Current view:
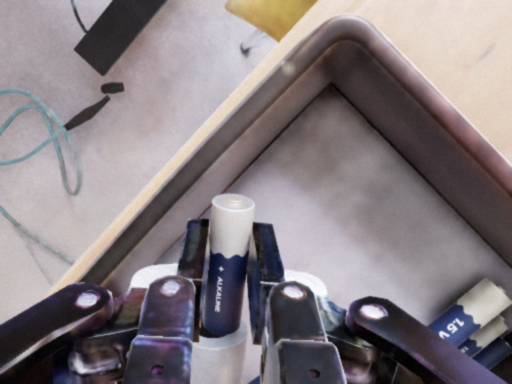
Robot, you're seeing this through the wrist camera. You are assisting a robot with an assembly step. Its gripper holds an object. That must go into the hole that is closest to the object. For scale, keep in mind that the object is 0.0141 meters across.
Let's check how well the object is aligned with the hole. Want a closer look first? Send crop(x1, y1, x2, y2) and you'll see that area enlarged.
crop(160, 160, 360, 360)
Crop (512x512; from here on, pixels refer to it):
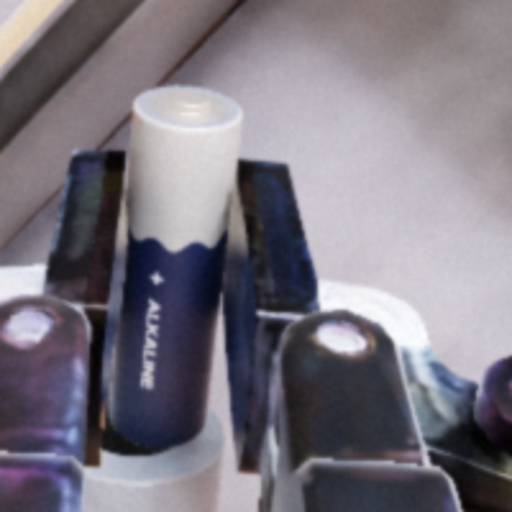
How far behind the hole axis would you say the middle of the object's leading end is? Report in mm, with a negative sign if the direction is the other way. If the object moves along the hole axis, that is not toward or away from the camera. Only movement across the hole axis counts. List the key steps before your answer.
Leading end at [157, 416], hole at [132, 427]
Gap along the axis ≈ 1.9 mm
Pushed straight in, it lands at [156, 428]
Its miss has a component of 1.0 px away from the viewer
Scale that way ≈ 3.64 px/mm
Offset = 1.0 / 3.64 = 0.3 mm
Final answer: 0.3
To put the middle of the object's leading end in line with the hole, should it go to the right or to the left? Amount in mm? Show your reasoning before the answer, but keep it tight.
Leading end at [157, 416], hole at [132, 427]
Gap along the axis ≈ 1.9 mm
Pushed straight in, it lands at [156, 428]
Its miss has a component of 24.3 px to the right
Scale that way ≈ 6.91 px/mm
Offset = 24.3 / 6.91 = 3.5 mm
Final answer: Left, 3.5 mm
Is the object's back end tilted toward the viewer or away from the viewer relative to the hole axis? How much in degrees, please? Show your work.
If it were straight, the object would be seen about 60° from end-on
It's seen about 51° from end-on
Its back end leans 60 - 51 = 9° toward the viewer, so its leading end points away from the viewer
Final answer: Toward, 9°
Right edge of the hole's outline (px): [184, 431]
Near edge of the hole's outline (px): [129, 456]
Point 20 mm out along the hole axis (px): [143, 298]
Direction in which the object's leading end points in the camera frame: [-0.11, 0.92, 0.37]
